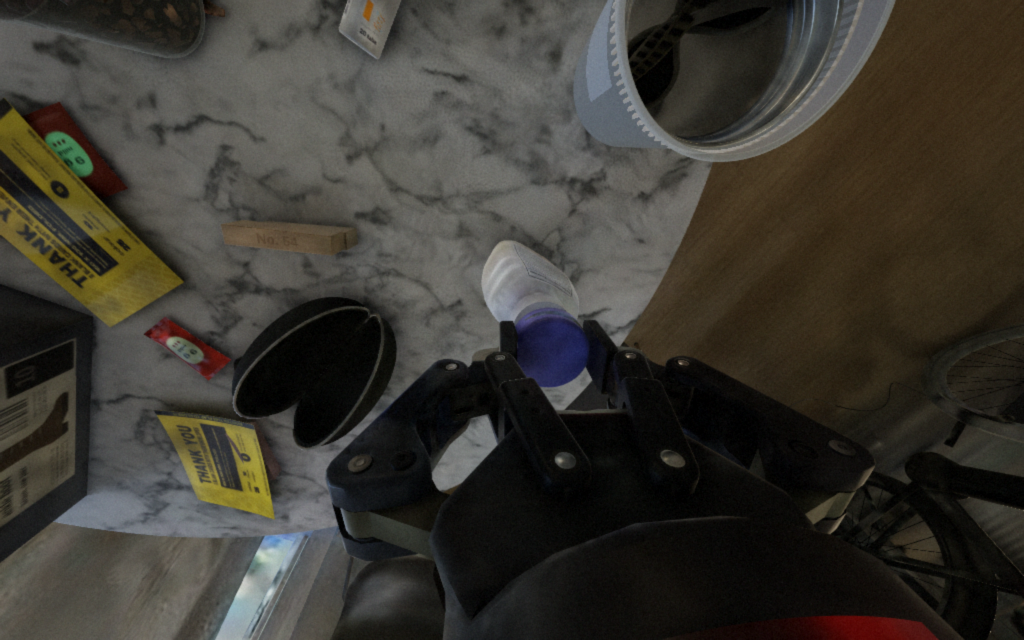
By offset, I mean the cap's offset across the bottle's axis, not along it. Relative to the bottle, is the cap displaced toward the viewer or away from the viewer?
Toward the viewer
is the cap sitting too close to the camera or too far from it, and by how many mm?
too close to the camera, 1.6 mm
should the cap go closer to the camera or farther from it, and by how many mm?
farther from the camera, 1.6 mm
